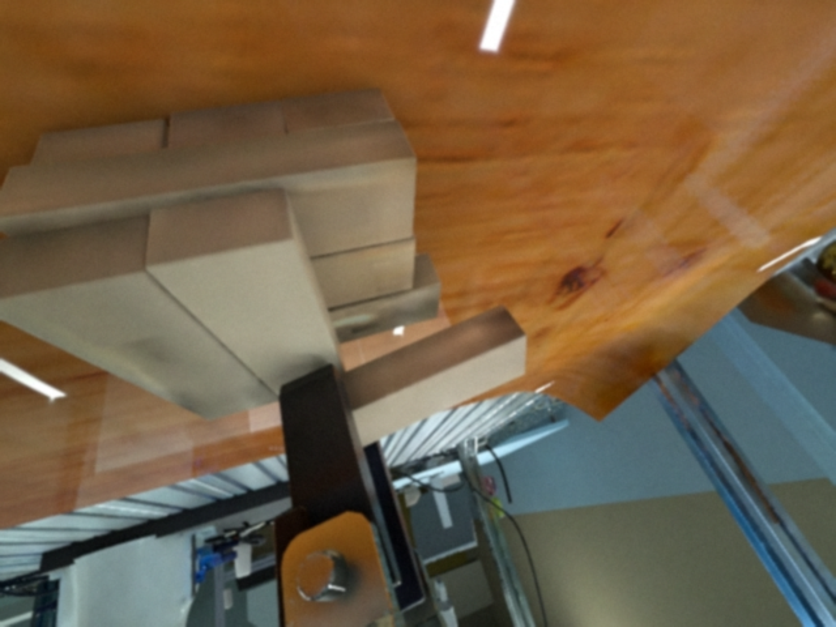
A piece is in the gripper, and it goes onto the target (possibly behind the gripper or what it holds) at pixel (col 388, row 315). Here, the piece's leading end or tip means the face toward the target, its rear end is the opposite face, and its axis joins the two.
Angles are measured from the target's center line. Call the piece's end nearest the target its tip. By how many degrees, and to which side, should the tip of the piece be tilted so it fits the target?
3.7° to the right
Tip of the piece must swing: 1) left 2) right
2
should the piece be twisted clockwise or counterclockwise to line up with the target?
clockwise
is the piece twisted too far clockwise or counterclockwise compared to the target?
counterclockwise
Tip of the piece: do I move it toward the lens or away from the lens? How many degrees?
Toward the lens, 14.0°
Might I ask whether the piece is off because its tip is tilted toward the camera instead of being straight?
No
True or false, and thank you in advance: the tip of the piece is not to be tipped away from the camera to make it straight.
True
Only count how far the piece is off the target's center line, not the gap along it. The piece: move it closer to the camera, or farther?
Closer
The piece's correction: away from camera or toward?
Toward the camera.
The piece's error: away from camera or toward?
Away from the camera.
